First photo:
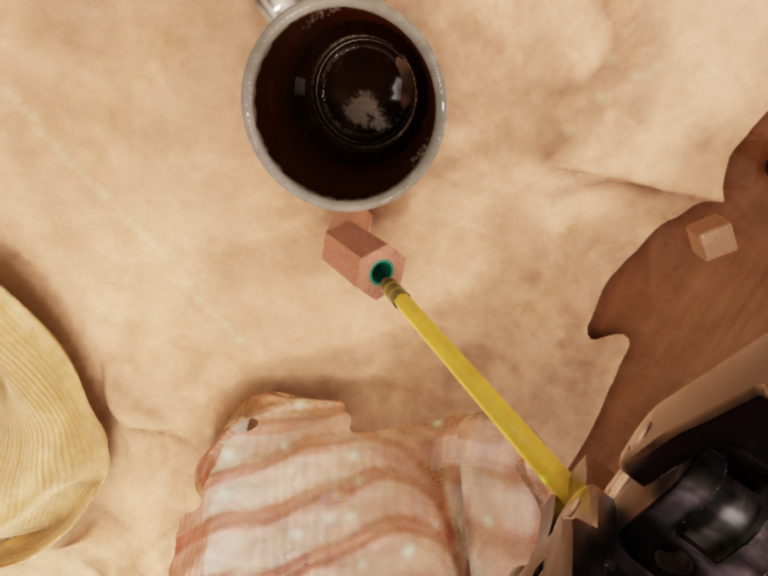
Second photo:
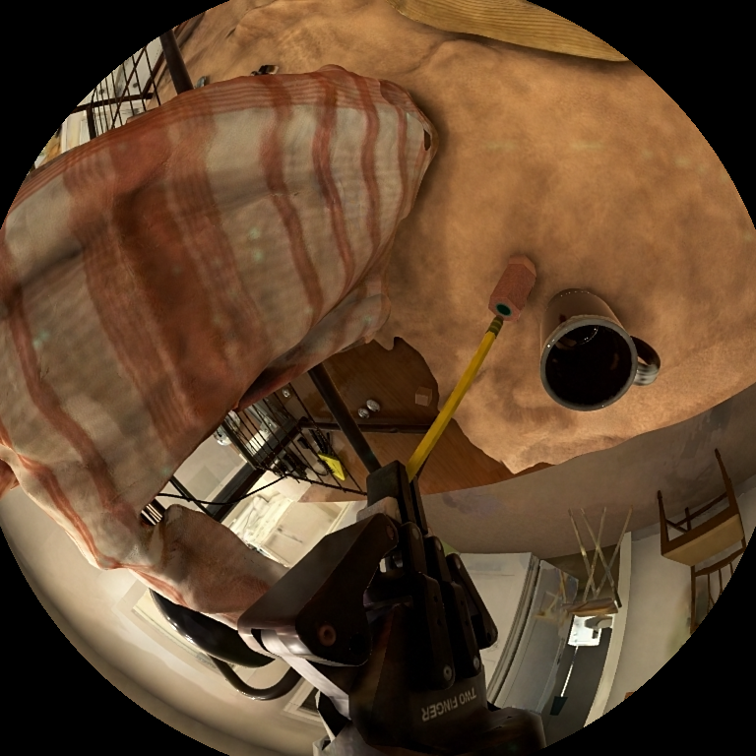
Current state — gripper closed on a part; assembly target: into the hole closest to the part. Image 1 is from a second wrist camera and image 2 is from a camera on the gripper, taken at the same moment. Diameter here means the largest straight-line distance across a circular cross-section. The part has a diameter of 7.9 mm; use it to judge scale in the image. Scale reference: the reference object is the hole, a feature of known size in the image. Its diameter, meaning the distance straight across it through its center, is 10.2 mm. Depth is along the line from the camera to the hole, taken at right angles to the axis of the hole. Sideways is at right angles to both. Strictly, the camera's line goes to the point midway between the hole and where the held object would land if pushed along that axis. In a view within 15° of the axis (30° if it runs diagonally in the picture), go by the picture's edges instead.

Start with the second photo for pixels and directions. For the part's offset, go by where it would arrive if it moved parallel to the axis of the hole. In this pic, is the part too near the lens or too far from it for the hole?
Too near
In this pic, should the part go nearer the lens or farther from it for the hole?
Farther
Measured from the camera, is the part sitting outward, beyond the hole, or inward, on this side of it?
Inward
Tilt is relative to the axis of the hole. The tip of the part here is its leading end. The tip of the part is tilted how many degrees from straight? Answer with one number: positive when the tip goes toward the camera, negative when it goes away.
-9°
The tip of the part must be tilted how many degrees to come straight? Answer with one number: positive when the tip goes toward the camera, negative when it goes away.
+9°
